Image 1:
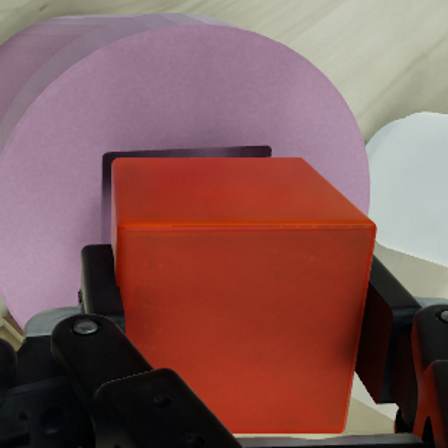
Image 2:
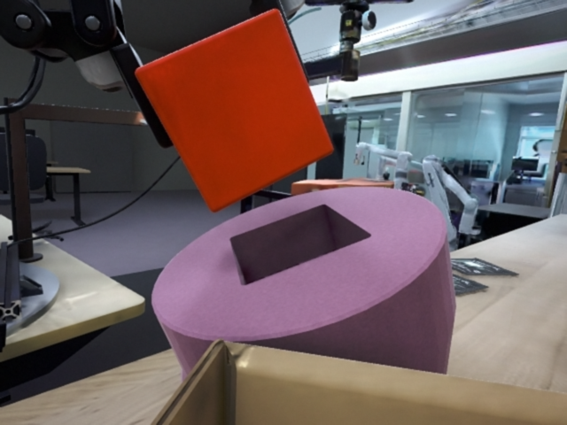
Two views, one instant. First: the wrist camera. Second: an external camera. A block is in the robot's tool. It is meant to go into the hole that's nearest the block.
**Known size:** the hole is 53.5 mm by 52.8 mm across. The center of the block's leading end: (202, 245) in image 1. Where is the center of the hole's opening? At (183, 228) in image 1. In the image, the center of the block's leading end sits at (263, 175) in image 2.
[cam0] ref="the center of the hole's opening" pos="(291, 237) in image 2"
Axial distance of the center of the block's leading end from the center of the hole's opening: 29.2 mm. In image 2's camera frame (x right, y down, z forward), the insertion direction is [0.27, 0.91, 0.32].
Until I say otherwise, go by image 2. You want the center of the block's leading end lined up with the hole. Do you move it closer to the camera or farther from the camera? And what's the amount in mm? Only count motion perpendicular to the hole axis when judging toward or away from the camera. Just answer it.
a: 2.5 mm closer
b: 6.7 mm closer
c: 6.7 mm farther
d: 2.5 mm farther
b
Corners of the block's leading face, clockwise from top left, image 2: (210, 191), (299, 147), (336, 152), (212, 215)
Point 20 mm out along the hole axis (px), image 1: (200, 254)
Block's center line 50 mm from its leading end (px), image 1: (234, 333)
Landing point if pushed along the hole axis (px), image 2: (282, 233)
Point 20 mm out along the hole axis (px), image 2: (278, 196)

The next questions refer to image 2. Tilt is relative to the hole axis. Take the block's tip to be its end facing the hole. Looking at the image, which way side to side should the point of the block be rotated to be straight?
Left

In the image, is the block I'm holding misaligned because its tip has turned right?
Yes
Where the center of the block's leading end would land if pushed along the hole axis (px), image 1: (177, 208)
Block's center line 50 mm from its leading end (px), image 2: (209, 61)

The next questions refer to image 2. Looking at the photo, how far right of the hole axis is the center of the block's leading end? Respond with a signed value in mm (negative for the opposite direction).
-3.5

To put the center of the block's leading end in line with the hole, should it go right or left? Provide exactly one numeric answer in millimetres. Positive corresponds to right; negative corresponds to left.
3.5
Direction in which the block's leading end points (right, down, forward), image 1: [0.02, -0.37, 0.93]
